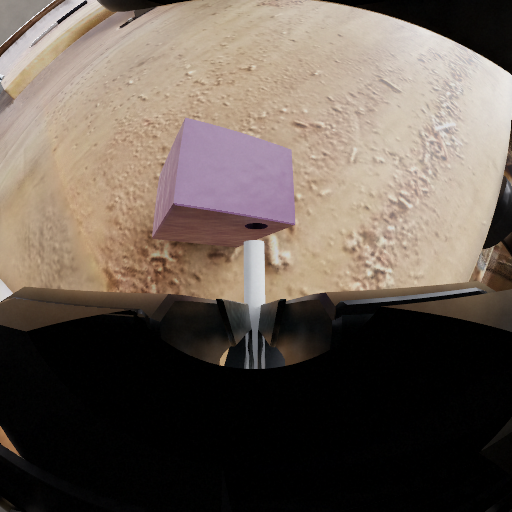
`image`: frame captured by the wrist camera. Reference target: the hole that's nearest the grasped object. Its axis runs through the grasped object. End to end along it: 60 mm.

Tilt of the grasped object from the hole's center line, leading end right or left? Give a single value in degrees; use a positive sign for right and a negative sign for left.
-0.9
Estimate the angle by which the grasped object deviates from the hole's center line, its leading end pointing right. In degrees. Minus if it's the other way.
-0.9
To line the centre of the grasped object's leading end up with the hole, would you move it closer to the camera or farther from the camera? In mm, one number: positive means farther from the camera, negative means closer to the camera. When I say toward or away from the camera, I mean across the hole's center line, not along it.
+3.1
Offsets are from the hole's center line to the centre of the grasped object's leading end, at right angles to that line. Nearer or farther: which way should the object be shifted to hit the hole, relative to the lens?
Farther
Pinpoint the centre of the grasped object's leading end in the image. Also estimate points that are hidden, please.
(253, 242)
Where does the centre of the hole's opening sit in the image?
(256, 226)
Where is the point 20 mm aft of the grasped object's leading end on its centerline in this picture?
(254, 295)
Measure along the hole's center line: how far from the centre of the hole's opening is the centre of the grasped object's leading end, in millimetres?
7.3 mm
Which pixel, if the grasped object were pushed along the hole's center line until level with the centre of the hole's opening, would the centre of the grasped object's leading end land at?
(253, 224)
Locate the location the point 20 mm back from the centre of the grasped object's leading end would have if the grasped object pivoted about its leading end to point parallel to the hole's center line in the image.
(253, 295)
